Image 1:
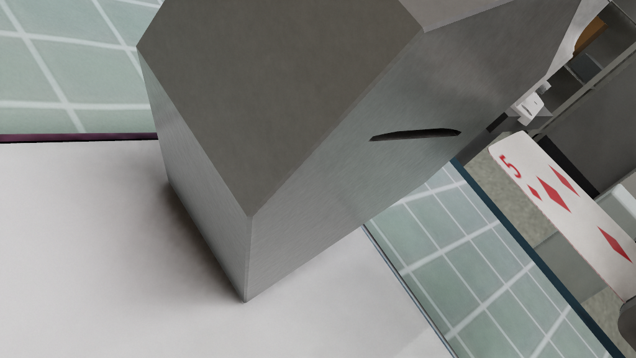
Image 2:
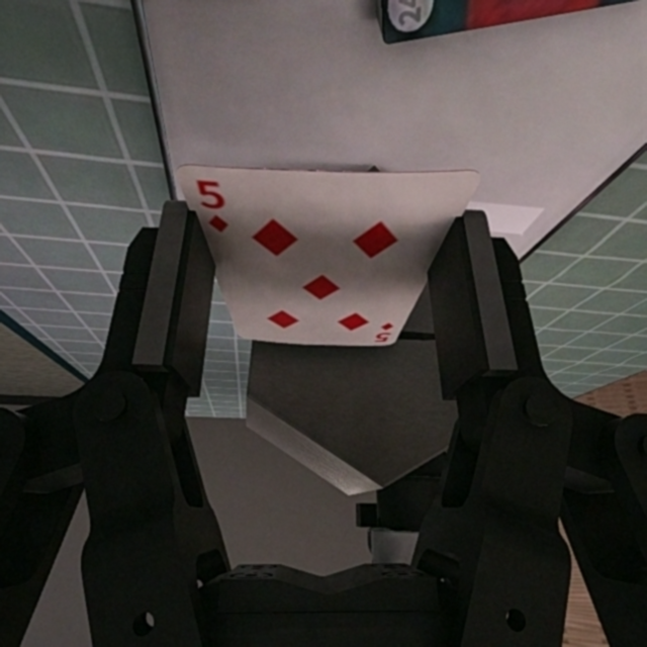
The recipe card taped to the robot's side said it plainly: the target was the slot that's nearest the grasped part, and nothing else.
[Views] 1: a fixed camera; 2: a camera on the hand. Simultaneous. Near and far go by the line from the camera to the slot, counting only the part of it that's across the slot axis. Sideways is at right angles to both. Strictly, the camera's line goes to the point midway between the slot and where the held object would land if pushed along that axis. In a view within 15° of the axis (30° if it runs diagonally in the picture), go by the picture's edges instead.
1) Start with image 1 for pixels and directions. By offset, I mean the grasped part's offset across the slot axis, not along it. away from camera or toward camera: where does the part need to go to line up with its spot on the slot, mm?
toward camera, 23.3 mm
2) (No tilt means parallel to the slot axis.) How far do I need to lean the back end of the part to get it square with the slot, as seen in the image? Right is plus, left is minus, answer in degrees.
-3°
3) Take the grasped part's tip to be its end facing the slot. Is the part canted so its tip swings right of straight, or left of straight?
Left
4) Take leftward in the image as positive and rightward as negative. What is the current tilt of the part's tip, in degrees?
3°
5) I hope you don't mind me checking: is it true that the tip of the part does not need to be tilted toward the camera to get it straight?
Yes
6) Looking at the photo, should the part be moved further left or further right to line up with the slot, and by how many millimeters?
Further left, 17.4 mm
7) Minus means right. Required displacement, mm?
17.4 mm
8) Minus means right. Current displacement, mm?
-17.4 mm
